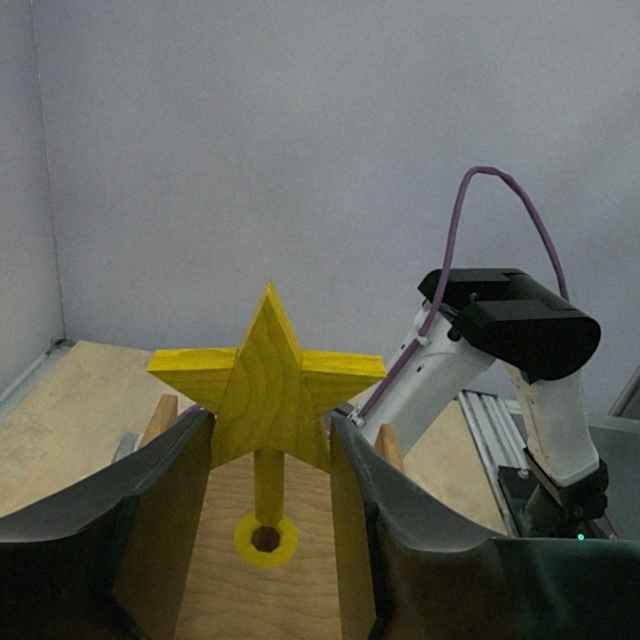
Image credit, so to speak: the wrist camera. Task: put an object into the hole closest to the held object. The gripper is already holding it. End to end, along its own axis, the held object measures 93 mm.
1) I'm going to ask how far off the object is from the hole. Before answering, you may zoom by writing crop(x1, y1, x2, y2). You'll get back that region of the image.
crop(200, 430, 330, 560)
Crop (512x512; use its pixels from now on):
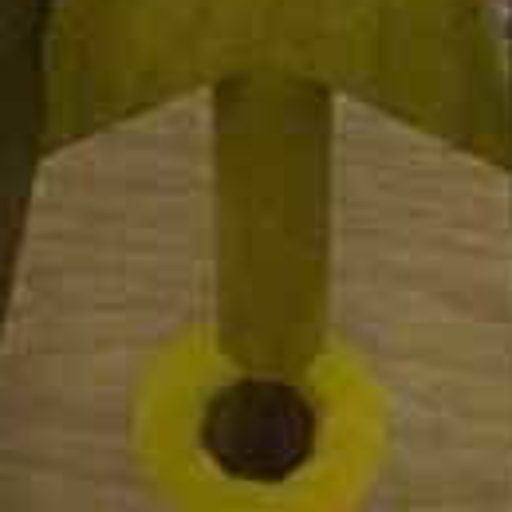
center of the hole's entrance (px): [261, 421]
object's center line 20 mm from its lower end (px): [273, 193]
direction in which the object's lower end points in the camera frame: [-0.05, 0.88, 0.48]
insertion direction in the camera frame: [-0.18, 0.86, 0.48]
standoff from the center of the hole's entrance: 11 mm
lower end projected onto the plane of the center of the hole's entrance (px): [259, 423]
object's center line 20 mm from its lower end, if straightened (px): [302, 196]
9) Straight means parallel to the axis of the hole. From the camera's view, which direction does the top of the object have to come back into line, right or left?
Right
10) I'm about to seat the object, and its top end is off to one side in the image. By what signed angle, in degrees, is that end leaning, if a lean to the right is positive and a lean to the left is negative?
-7°
